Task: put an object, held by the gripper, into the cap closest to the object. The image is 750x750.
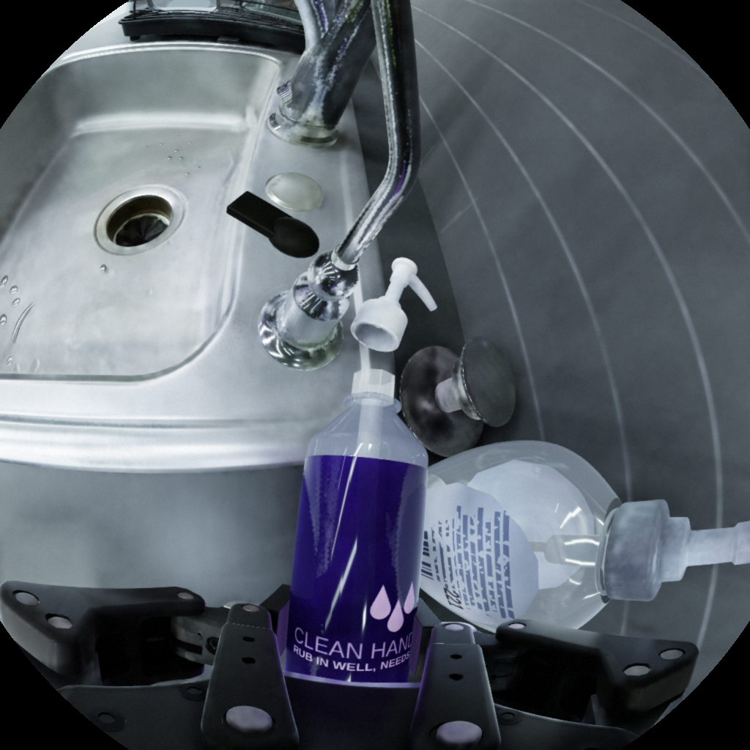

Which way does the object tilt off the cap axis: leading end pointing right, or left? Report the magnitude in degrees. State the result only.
15° left

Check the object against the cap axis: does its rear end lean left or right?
right

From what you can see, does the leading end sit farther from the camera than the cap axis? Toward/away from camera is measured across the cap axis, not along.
no

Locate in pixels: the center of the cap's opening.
(374,337)

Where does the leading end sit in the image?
(374,377)

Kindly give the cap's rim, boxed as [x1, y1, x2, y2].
[354, 323, 394, 350]

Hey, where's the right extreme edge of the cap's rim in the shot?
(393,346)

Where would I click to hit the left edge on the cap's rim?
(354,329)

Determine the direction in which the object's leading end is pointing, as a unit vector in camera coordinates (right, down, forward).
[0.09, -0.90, 0.43]

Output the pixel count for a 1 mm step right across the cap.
2.2

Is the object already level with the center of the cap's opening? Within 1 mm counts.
no

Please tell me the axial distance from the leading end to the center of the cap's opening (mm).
20

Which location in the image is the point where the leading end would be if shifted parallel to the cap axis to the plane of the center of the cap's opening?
(390,341)

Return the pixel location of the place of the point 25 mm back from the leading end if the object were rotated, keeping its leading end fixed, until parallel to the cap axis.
(352,430)

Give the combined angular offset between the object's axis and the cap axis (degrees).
15
